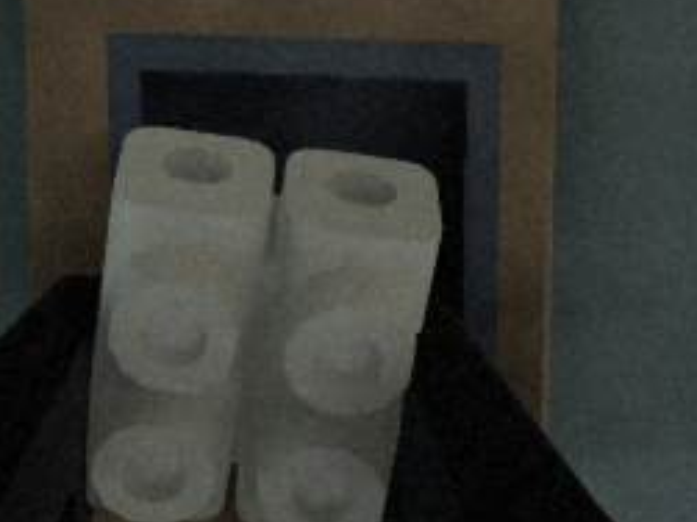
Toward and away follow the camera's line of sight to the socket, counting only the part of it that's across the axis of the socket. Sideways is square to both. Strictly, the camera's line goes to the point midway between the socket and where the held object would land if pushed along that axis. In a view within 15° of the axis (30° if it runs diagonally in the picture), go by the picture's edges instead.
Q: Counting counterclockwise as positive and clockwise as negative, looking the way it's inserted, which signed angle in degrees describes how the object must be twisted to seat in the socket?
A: 9.8°
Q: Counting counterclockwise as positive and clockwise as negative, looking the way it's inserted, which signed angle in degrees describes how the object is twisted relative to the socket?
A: -9.8°
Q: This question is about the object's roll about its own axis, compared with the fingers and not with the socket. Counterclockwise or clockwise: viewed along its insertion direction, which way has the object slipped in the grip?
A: It has slipped clockwise in the grip.
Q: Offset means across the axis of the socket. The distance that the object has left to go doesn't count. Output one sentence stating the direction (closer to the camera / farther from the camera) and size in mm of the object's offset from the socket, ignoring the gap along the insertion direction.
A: The object is 0.8 mm farther from the camera.
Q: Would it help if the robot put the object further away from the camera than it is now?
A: No
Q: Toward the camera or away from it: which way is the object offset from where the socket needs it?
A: Away
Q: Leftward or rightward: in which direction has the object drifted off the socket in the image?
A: Leftward
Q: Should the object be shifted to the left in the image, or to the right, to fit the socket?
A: It should be shifted to the right.
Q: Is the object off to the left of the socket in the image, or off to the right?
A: It's off to the left.
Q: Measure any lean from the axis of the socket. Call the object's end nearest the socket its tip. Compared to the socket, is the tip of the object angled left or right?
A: Left.
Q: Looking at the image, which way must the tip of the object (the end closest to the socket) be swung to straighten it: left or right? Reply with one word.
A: right
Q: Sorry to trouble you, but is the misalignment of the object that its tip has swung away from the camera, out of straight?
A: No
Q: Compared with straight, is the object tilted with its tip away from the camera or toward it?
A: It's tilted with its tip toward the camera.
